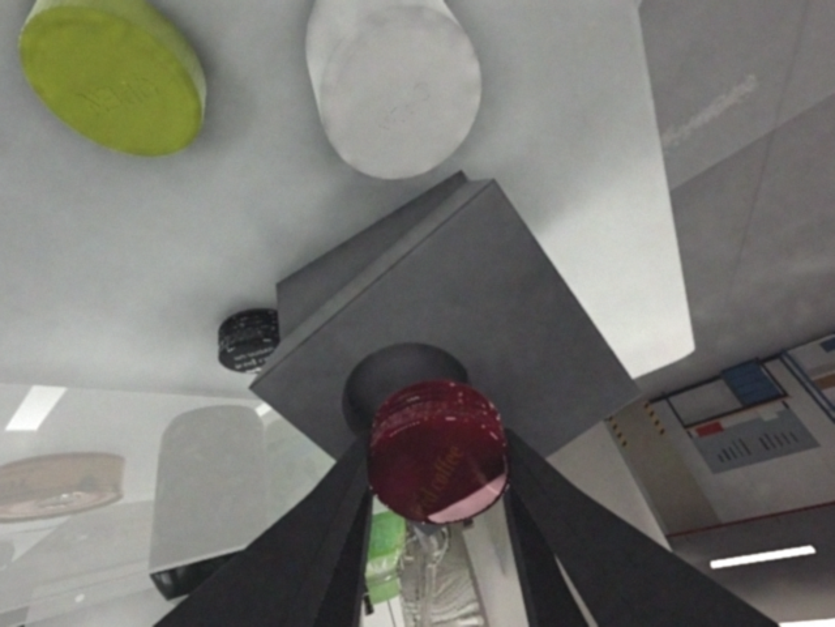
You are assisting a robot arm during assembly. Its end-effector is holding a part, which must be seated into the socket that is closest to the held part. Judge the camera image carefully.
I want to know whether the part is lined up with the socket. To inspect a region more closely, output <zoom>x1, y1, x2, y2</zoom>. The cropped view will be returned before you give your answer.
<zoom>280, 250, 600, 570</zoom>
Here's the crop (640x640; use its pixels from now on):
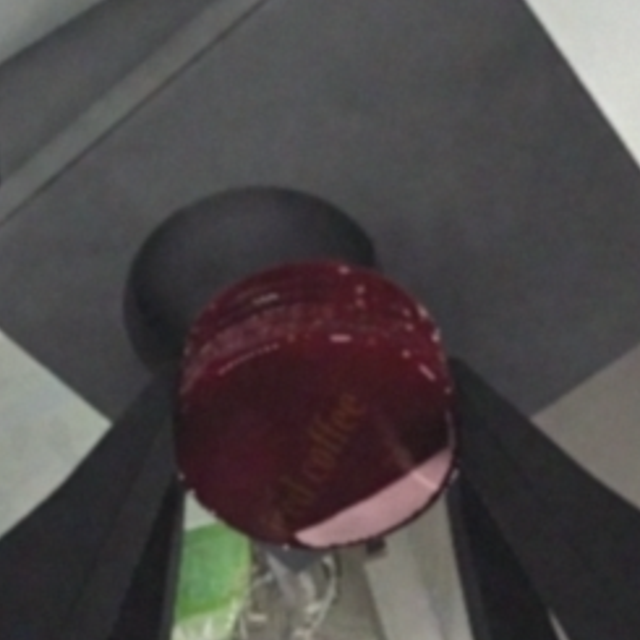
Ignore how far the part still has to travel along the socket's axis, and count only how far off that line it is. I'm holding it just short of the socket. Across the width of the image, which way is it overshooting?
To the right.
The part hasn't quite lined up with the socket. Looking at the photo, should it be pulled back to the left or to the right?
It should be pulled back to the left.
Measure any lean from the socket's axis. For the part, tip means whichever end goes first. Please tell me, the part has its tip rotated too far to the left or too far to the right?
Too far to the right.
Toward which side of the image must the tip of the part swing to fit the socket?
Left
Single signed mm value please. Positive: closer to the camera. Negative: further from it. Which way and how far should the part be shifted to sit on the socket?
3.2
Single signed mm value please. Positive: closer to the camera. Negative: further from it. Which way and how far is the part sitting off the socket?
-3.2
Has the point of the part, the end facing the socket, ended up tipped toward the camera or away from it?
Toward the camera
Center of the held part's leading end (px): (311,361)
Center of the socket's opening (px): (257,307)
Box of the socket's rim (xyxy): [122, 186, 386, 414]
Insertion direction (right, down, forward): [-0.07, -0.33, 0.94]
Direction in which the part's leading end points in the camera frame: [0.01, -0.39, 0.92]
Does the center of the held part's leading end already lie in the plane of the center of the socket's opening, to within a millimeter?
No
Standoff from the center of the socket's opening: 11.5 mm
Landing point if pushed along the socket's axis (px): (303,316)
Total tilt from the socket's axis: 5.7°
